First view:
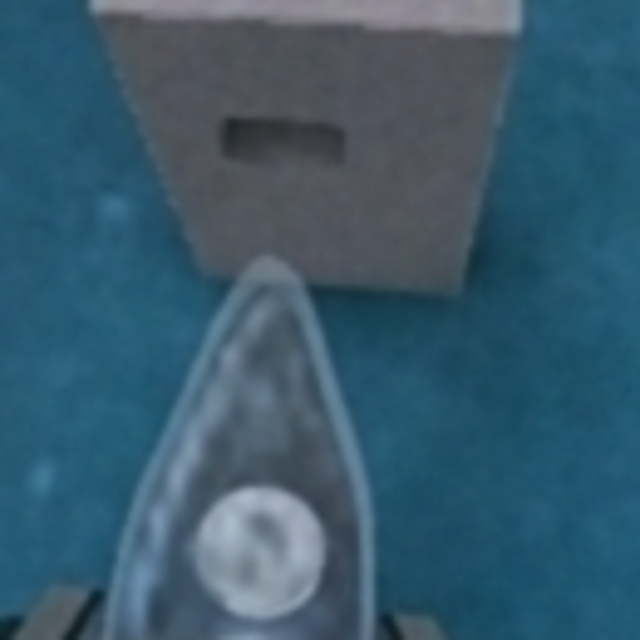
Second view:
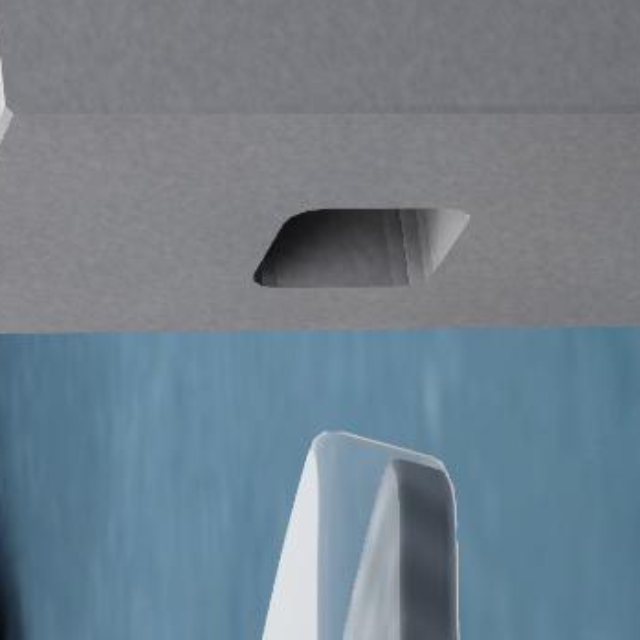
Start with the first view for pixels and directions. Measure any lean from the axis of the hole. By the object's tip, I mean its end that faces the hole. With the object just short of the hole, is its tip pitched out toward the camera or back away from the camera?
Back away from the camera
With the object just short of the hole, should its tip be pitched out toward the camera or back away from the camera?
Out toward the camera
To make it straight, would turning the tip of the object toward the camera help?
Yes
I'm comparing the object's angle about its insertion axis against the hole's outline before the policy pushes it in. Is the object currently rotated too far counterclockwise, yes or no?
No.
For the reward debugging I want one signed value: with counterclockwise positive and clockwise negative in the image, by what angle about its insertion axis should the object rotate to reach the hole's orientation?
6°
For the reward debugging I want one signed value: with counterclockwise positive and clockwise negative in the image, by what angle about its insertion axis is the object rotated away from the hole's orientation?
-6°
